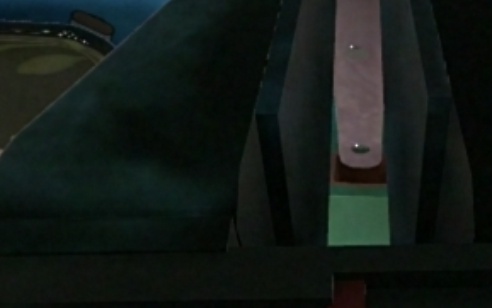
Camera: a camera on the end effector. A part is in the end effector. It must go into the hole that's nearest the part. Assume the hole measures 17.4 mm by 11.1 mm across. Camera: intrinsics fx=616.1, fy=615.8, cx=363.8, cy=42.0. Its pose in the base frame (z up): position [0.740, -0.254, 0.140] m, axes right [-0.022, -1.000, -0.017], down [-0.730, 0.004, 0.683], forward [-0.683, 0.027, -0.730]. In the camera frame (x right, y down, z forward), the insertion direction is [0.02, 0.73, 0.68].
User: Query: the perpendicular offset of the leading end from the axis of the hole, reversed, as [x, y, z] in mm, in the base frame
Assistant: [0.0, -0.4, 1.6]
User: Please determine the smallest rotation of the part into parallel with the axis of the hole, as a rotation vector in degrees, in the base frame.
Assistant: [0, 8, 1]
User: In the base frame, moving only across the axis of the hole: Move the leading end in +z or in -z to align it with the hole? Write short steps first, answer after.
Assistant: Move right ≈ 0.3 mm, along [0.00, -1.00, -0.05]
Move away from the camera ≈ -1.6 mm, along [0.00, 0.05, -1.00]
z: 0.3 × -0.05 + -1.6 × -1.0 = 1.6 mm
Final answer: +z
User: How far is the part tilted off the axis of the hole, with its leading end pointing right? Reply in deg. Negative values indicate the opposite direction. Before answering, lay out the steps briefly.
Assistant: Leading end at (361, 159)
50 mm back along its center line: (358, 62)
If it were straight, that would be at (356, 41)
The difference has a component of 0.6 px right
At about 3.97 px/mm, that's 0.6 / 3.97 = 0.2 mm
Its back end leans asin(0.2 / 50) = 0° that way
Final answer: 0
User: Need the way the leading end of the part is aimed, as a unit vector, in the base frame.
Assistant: [-0.99, 0.01, -0.14]
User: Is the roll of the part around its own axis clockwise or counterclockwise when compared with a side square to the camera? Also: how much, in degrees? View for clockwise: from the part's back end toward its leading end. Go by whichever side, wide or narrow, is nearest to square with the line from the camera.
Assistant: Clockwise, 4 deg
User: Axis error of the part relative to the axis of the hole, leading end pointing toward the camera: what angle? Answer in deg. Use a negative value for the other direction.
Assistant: -8
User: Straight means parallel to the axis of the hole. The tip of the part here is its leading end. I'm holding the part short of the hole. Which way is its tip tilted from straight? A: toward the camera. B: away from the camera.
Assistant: B
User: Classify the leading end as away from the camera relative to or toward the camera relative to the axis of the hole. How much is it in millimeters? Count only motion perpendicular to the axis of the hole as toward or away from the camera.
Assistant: Away, 1.6 mm
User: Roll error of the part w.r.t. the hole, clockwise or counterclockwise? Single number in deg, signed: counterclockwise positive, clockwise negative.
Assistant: 1
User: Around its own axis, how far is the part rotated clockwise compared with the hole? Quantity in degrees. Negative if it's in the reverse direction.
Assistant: -1
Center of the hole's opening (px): (362, 168)
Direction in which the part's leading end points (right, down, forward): [0.01, 0.63, 0.78]
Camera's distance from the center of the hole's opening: 19.6 cm
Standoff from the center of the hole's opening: 2.7 mm
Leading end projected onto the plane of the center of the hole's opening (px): (361, 164)
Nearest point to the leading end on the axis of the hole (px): (362, 163)
